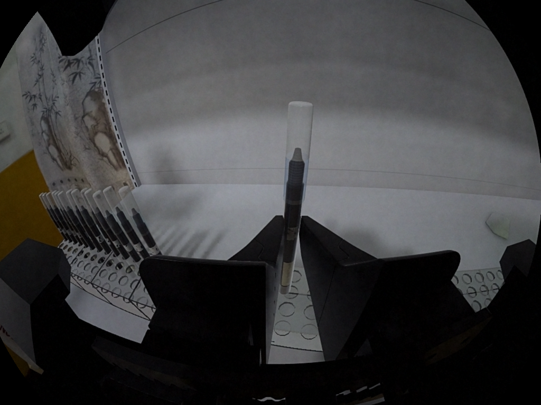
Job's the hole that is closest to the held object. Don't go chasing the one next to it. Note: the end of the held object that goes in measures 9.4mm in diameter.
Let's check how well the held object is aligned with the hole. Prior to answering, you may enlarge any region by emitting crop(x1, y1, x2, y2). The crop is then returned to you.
crop(240, 220, 340, 320)
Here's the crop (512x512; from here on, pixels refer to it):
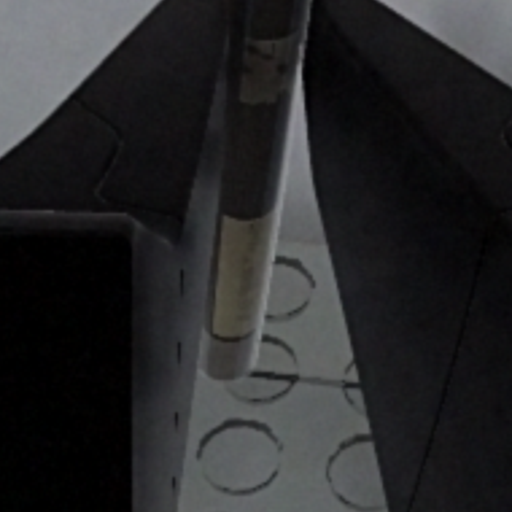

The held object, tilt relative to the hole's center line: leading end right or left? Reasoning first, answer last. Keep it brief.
Leading end at (225, 357)
50 mm back along its center line: (249, 145)
If it were straight, that would be at (200, 138)
The difference has a component of 48.4 px right
At about 8.57 px/mm, that's 48.4 / 8.57 = 5.6 mm
Its top leans asin(5.6 / 50) = 6° that way, so its leading end points left
So: left

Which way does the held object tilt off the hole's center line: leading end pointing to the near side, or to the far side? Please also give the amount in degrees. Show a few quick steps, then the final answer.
If it were straight, the held object would be seen about 31° from end-on
It's seen about 30° from end-on
Its top leans 31 - 30 = 1° to the near side, so its leading end points to the far side
So: 1° to the far side
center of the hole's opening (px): (259, 366)
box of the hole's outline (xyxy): [221, 335, 297, 399]
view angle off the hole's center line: 31°
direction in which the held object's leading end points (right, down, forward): [-0.01, 0.81, 0.59]
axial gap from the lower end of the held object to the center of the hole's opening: 1.9 mm
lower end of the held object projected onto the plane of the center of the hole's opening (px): (225, 363)
